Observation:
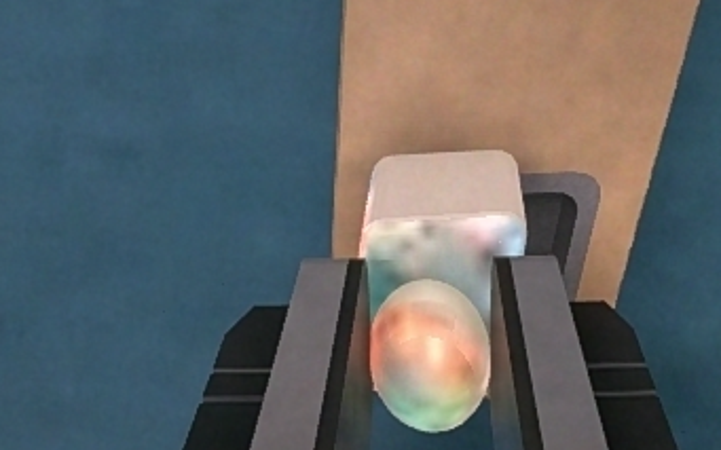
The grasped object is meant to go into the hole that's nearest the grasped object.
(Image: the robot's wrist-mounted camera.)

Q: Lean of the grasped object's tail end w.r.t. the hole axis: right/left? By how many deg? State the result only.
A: 0 degrees

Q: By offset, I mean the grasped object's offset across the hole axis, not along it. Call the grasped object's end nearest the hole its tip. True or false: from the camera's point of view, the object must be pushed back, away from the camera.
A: True

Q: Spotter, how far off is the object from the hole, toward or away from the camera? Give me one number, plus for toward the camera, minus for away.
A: +10.8 mm

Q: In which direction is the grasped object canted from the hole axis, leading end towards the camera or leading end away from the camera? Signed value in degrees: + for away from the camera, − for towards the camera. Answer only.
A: 4

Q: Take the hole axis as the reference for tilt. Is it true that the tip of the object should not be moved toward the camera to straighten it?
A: No

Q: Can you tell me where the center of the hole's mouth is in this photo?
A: [484, 274]

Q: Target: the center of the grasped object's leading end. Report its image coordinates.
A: [432, 231]

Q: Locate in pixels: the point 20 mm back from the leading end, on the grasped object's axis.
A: [429, 313]

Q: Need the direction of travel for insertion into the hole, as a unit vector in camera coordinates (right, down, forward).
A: [0.01, -0.55, 0.84]

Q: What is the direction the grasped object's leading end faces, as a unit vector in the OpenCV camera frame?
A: [0.01, -0.48, 0.88]

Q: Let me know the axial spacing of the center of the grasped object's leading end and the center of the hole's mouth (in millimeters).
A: 3.5 mm

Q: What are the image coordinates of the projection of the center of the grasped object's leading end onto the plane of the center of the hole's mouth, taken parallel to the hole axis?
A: [432, 217]

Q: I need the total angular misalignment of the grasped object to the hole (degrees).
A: 4 degrees
